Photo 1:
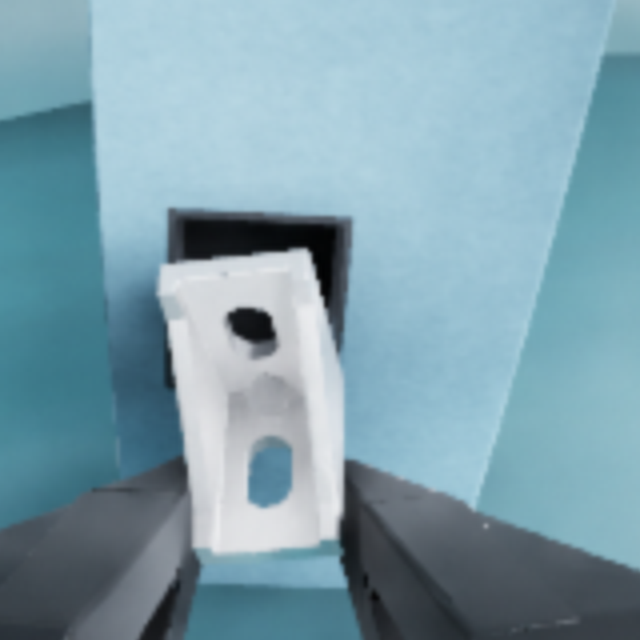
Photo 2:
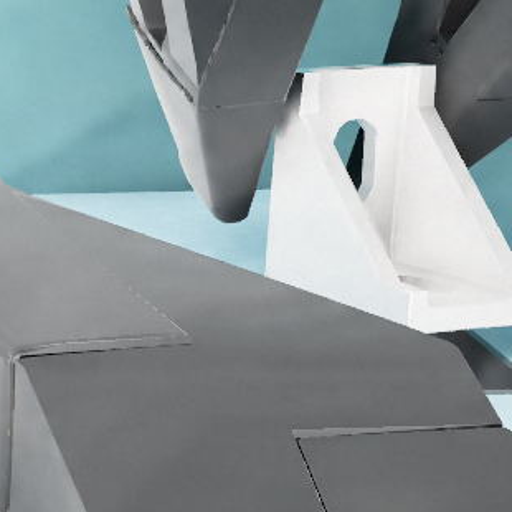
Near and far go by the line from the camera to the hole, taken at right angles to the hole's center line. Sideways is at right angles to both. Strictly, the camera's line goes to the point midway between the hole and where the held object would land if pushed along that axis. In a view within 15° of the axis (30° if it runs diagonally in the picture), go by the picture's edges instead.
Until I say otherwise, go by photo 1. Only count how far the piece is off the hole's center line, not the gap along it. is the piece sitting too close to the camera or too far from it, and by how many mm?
too close to the camera, 2.6 mm

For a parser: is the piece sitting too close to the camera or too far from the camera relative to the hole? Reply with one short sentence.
It is too close to the camera.

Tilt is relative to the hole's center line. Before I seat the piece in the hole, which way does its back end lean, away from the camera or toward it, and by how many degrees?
Away from the camera, by 8 degrees.

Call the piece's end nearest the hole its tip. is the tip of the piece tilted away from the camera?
no

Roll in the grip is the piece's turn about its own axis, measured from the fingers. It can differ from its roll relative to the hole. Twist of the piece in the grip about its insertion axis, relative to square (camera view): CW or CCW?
CCW

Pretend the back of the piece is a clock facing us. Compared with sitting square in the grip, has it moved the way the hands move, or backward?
It has moved backward, 11°.

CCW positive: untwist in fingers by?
-11°

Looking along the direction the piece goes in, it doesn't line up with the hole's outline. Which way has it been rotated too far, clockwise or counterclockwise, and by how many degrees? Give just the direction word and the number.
counterclockwise 13
